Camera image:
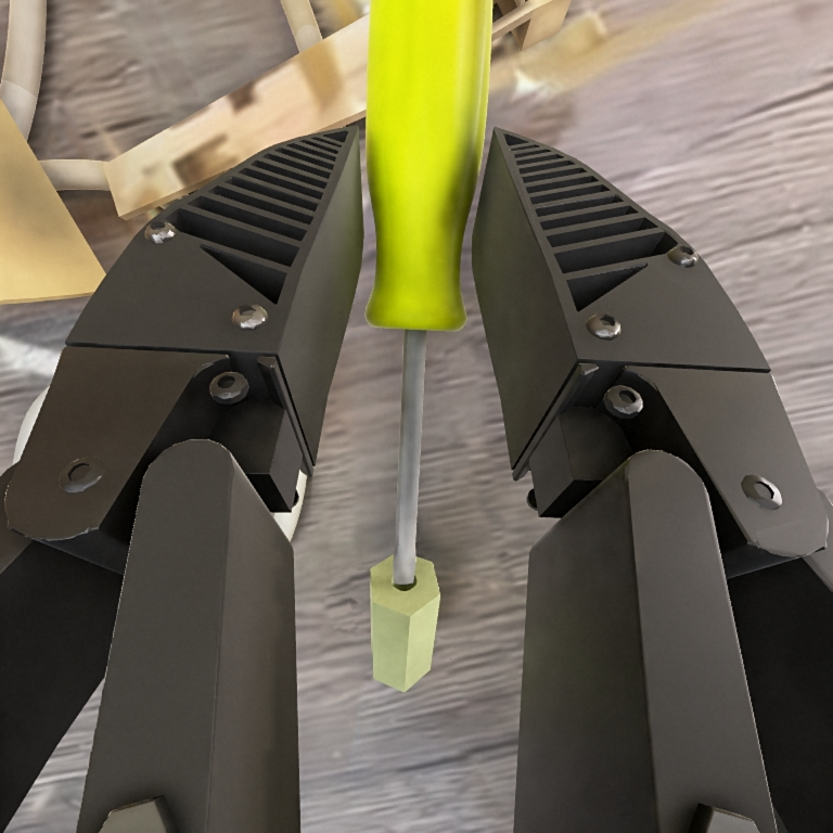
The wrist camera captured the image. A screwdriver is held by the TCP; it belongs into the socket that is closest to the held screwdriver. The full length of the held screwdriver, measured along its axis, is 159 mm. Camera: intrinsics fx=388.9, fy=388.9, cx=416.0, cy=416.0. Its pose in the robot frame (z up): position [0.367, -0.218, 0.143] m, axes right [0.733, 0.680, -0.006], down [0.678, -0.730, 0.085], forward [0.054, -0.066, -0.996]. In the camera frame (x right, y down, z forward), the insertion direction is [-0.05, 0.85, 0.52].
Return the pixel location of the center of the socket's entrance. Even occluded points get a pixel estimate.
(404, 580)
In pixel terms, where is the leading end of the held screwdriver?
(403, 583)
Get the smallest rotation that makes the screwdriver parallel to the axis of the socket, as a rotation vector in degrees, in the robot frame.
[14, 12, 0]
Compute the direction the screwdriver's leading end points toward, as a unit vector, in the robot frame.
[0.63, -0.76, -0.14]
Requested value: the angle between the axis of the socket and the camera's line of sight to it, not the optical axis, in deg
35
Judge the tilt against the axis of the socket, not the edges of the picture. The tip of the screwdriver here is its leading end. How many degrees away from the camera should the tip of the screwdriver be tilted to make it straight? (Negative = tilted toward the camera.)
19°
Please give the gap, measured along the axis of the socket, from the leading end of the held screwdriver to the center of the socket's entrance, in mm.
1.2
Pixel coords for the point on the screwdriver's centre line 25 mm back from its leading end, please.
(407, 501)
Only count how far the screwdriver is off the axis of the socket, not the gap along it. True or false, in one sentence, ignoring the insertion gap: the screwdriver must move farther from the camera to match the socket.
True, it must move farther from the camera.
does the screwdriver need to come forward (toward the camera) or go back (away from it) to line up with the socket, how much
back, 1.6 mm
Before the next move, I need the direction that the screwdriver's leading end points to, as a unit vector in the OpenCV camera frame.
[-0.05, 0.97, 0.22]
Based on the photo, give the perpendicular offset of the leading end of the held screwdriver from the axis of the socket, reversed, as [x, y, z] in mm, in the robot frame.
[-0.3, 0.7, -1.4]
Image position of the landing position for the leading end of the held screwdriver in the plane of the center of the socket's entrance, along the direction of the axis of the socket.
(403, 585)
